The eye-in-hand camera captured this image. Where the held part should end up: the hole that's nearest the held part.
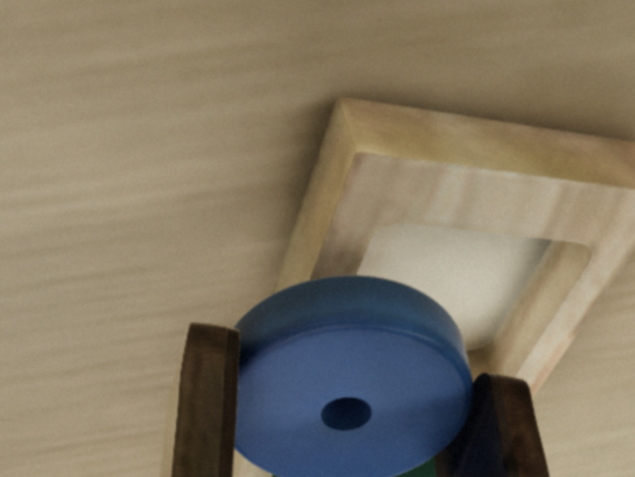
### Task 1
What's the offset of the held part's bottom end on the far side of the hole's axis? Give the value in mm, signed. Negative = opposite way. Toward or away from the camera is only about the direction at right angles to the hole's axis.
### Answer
-14.3

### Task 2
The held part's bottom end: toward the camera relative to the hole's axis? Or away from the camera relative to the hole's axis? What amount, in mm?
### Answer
toward, 14.3 mm

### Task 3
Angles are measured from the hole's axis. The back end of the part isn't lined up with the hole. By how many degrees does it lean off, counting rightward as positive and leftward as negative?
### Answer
-6°

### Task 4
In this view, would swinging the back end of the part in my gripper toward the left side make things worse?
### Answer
Yes

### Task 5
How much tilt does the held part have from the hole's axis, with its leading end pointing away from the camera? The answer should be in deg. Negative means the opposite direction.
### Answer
5

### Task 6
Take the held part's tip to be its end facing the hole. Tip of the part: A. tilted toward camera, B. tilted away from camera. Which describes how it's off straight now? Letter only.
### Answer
B

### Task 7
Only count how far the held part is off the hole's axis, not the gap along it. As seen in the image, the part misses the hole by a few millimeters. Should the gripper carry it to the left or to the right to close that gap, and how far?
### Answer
To the right, 18.7 mm

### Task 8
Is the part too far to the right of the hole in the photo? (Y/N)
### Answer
N

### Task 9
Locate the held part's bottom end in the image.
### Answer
[341, 363]

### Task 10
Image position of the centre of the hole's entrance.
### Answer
[448, 319]

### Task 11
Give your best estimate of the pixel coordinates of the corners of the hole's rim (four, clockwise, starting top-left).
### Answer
[378, 220], [601, 245], [502, 395], [309, 386]

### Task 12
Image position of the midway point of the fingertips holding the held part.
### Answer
[343, 380]

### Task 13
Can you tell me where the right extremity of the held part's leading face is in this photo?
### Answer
[462, 335]

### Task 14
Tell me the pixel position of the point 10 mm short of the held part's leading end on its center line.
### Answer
[346, 412]

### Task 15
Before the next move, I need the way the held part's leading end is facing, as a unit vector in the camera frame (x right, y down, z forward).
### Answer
[-0.06, -0.74, 0.67]

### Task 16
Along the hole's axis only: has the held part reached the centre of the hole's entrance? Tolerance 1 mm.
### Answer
no

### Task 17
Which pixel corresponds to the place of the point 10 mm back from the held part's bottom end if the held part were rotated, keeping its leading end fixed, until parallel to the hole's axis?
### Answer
[354, 414]

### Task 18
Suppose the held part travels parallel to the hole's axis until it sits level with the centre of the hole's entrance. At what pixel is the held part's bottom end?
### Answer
[324, 298]
